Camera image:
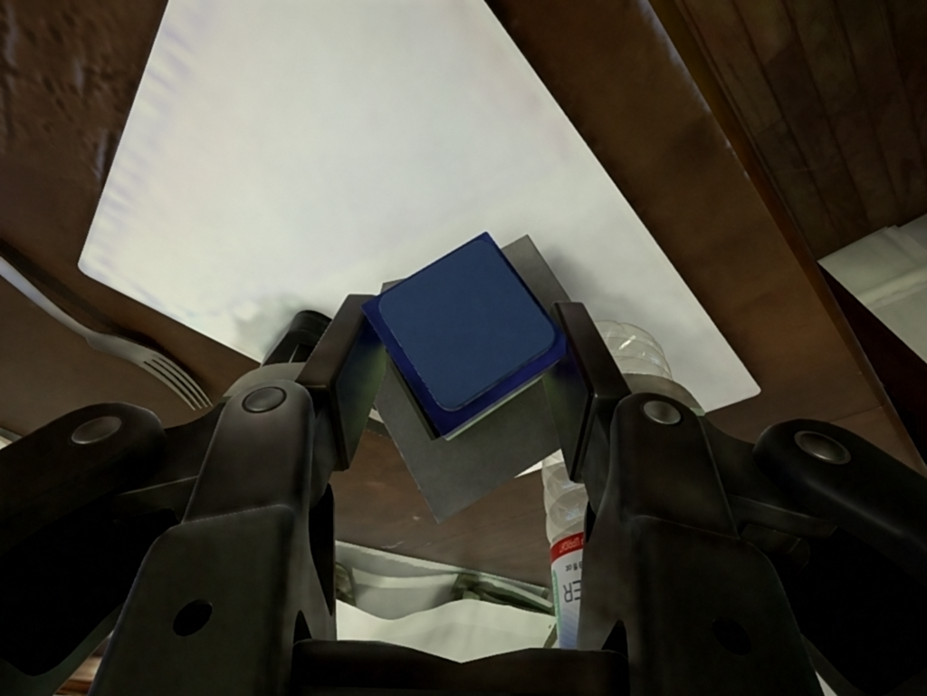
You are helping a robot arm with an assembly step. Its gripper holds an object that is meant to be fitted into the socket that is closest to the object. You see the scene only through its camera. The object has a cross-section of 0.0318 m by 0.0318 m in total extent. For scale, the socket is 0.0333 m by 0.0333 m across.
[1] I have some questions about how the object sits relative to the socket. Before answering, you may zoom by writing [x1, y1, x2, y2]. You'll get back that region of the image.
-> [330, 240, 600, 510]
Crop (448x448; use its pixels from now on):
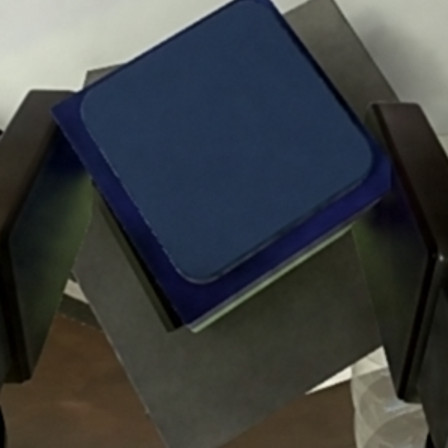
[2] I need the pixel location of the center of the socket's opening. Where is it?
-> [203, 205]
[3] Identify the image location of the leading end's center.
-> [221, 207]
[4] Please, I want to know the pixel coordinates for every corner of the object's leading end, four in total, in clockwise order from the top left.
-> [99, 182], [245, 92], [345, 232], [194, 333]
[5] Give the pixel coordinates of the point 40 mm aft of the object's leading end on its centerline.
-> [225, 139]
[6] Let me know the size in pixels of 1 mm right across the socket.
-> 5.5
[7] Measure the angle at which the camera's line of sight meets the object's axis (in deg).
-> 12 deg
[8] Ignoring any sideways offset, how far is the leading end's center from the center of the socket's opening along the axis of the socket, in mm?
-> Can't tell exactly when looking along the axis: about 0 to 9 mm. A side view would settle it.
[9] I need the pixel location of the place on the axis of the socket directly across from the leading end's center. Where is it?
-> [203, 204]
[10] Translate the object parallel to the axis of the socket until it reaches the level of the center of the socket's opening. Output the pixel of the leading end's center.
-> [221, 208]
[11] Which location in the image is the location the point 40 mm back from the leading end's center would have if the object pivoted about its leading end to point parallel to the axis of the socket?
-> [226, 159]
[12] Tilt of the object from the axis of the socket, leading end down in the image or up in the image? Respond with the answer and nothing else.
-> down
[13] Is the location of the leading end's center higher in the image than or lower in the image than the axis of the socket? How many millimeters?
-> lower, 0.6 mm
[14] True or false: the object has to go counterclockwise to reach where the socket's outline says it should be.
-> False.
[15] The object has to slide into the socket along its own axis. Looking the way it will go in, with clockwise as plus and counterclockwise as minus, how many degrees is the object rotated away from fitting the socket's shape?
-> -3°
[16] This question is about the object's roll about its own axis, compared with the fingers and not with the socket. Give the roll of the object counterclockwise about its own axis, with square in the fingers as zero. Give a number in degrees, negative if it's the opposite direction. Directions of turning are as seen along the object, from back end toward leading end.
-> 35
